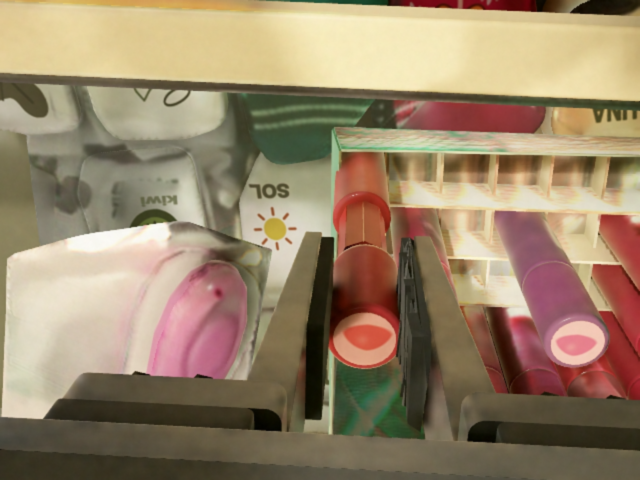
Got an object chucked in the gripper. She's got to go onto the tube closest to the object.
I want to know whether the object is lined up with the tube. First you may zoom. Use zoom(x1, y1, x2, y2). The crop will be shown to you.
zoom(280, 240, 430, 390)
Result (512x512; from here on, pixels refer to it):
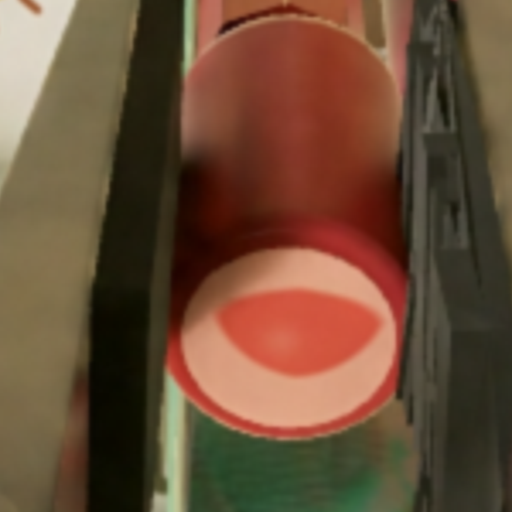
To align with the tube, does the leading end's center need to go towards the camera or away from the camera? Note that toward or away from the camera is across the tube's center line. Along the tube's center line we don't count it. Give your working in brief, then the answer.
Leading end at (289, 113), tube at (282, 79)
Gap along the axis ≈ 1.2 mm
Pushed straight on, it lands at (289, 105)
Its miss has a component of 26.1 px away from the camera
Scale that way ≈ 11.6 px/mm
Offset = 26.1 / 11.6 = 2.2 mm
Final answer: Towards
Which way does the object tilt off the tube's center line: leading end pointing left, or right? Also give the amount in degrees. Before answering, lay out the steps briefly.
Leading end at (289, 113)
30 mm back along its center line: (288, 337)
If it were straight, that would be at (295, 341)
The difference has a component of 6.4 px left
At about 15.57 px/mm, that's 6.4 / 15.57 = 0.4 mm
Its tail end leans asin(0.4 / 30) = 1° that way, so its leading end points right
Final answer: 1 degree right
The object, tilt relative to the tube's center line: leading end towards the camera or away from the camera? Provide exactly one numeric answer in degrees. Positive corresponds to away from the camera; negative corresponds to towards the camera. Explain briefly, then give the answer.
If it were straight, the object would be seen about 29° from end-on
It's seen about 29° from end-on
Its tail end leans 29 - 29 = 0°
Final answer: 0
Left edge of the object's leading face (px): (176, 115)
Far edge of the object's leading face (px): (291, 210)
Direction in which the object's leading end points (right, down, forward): [0.06, -0.44, 0.90]
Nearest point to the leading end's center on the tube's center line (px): (282, 87)
